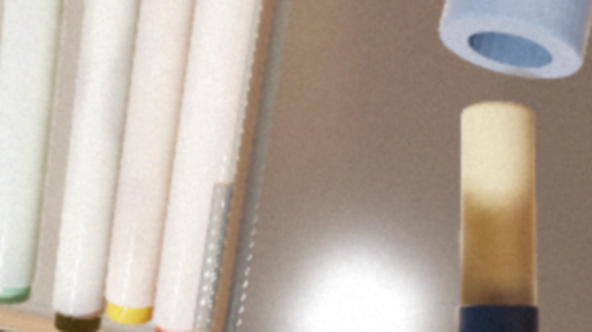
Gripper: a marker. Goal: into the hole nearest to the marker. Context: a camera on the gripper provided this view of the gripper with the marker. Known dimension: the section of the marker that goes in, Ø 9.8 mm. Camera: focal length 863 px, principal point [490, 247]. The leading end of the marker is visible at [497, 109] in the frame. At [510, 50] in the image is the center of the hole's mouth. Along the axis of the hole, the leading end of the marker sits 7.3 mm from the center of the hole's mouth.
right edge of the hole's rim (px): [552, 60]
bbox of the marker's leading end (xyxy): [461, 99, 534, 118]
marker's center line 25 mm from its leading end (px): [498, 296]
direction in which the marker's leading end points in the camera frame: [0.00, -1.00, 0.10]
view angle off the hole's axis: 70 degrees
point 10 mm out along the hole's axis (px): [493, 122]
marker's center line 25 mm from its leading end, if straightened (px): [455, 291]
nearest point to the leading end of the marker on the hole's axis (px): [497, 103]
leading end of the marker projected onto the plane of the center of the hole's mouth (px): [509, 57]

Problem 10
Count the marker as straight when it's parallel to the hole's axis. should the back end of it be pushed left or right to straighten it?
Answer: left

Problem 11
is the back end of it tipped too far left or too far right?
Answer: right

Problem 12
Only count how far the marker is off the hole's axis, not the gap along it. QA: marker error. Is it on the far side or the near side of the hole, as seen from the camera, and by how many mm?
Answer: Far side, 3 mm

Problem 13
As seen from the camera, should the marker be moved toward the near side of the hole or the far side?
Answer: near
